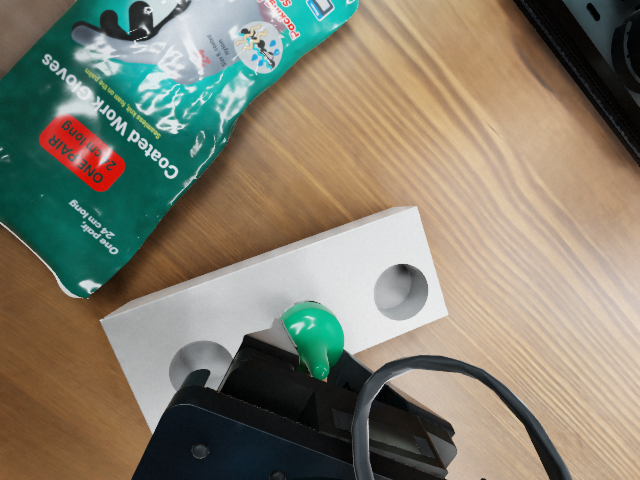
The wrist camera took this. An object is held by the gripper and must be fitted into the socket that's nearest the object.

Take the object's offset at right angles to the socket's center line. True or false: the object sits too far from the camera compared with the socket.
False
